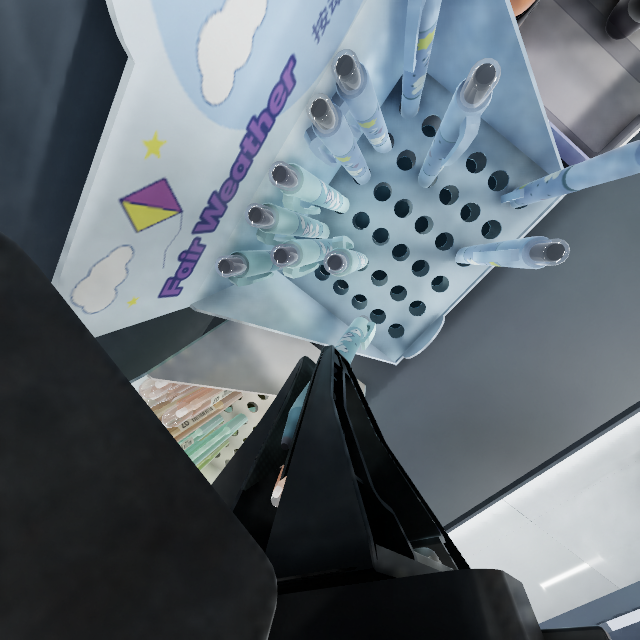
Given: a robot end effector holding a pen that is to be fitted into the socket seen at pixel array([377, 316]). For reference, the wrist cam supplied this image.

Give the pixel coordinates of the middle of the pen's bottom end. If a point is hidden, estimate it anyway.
(363,320)

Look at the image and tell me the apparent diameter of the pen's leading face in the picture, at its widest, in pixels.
12 px

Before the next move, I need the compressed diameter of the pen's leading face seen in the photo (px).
11 px

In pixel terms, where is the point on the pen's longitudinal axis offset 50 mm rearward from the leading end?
(349,342)

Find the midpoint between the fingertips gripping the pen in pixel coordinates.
(321,363)

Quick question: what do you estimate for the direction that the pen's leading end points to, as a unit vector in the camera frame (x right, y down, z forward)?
[0.29, -0.24, 0.93]

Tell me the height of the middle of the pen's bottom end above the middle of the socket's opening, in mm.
11.8 mm

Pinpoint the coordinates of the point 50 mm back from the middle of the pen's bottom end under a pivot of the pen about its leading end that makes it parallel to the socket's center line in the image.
(357,350)

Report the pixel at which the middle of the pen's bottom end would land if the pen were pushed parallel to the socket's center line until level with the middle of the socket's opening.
(364,315)

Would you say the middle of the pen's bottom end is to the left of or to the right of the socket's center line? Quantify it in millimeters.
Left, 9.4 mm

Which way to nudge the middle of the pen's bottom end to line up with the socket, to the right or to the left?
Right

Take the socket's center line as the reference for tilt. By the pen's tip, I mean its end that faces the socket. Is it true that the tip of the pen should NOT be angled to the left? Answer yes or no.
no

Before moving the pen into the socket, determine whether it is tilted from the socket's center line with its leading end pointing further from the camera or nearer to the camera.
Further

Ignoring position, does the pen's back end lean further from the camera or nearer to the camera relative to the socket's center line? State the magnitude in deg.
Nearer, 3.8°
